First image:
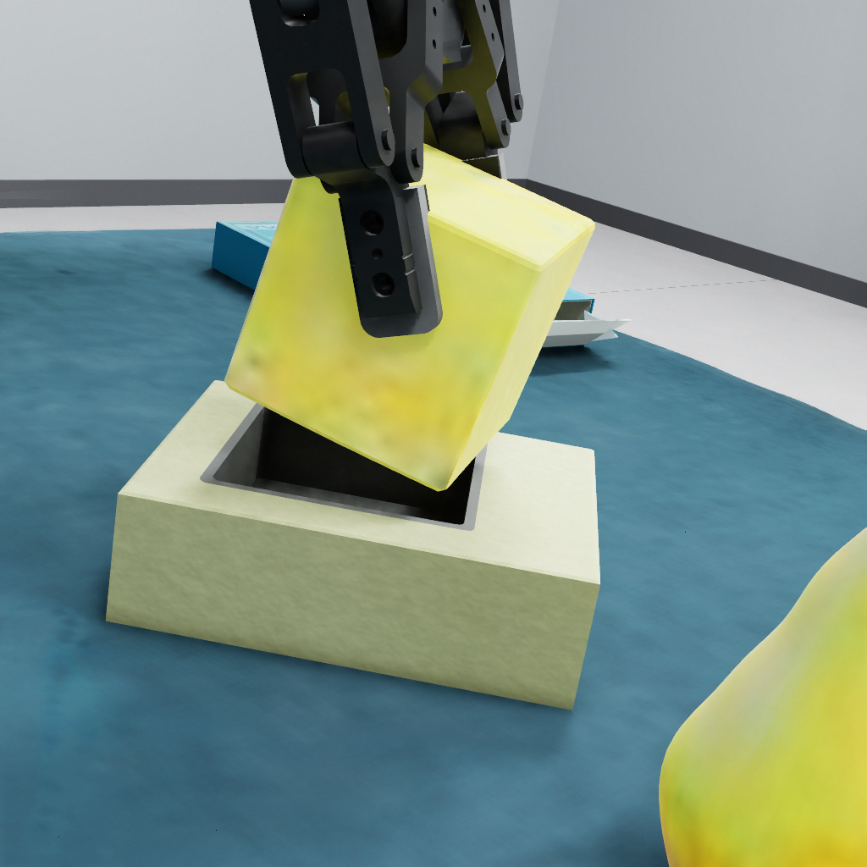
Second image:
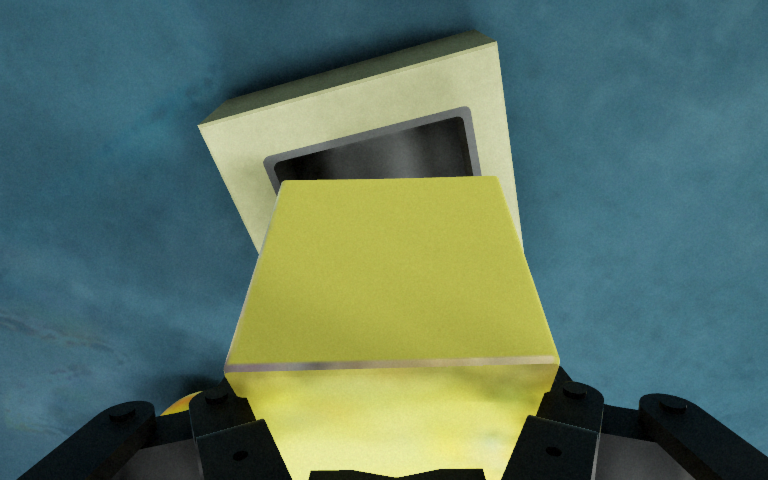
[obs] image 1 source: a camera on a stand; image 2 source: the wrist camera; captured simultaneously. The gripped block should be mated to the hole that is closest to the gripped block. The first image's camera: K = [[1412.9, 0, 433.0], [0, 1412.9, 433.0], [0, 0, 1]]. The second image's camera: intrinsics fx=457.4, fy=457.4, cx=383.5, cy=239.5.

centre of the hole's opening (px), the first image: [355, 459]
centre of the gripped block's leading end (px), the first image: [373, 406]
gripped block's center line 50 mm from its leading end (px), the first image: [430, 255]
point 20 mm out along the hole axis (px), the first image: [364, 397]
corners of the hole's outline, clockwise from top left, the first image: [264, 403], [479, 442], [463, 526], [210, 479]
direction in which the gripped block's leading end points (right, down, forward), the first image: [-0.34, 0.85, 0.39]
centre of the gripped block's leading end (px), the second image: [391, 252]
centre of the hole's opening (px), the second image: [389, 222]
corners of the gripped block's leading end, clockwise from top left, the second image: [280, 178], [497, 171], [476, 308], [310, 313]
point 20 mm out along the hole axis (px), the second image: [391, 248]
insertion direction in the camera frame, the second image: [-0.02, -0.50, 0.86]
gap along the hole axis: 17.9 mm
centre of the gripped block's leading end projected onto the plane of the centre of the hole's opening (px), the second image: [389, 229]
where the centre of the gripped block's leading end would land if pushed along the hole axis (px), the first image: [364, 462]
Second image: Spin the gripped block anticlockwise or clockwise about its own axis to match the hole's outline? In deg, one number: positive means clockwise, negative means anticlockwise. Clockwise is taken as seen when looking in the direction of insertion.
-13
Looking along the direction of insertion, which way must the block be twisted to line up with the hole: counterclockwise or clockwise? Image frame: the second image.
counterclockwise
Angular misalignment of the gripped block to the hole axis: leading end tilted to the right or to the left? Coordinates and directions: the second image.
right
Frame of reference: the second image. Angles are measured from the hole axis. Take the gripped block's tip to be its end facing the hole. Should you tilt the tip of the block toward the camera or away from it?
away
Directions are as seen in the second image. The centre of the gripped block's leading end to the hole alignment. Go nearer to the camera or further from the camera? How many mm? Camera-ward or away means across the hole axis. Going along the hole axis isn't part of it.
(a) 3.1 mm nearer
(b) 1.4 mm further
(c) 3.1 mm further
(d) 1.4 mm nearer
a
